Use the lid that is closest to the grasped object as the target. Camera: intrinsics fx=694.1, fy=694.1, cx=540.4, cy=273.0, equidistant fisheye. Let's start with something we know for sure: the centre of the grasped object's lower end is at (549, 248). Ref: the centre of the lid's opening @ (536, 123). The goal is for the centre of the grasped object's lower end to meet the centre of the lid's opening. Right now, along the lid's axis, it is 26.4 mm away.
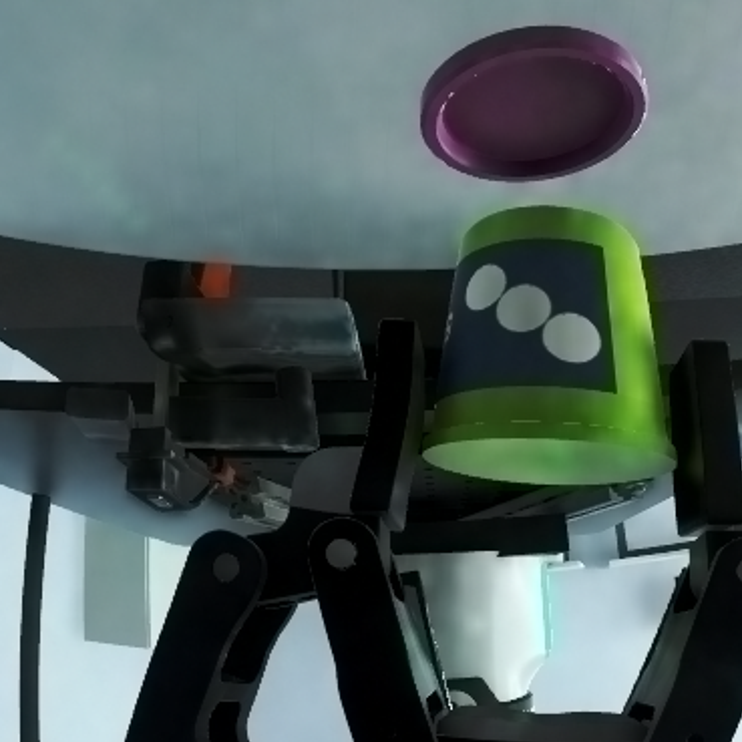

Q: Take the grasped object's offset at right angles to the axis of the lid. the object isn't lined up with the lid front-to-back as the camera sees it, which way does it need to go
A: forward, toward the camera
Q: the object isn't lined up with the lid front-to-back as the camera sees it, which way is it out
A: back, away from the camera
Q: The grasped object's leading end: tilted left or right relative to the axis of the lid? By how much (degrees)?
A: right, 8°
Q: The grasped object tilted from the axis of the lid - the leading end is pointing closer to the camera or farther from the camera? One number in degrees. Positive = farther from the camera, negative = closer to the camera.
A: 1
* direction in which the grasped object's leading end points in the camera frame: [0.04, -0.89, 0.45]
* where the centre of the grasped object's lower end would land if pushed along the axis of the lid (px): (537, 149)
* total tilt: 8°
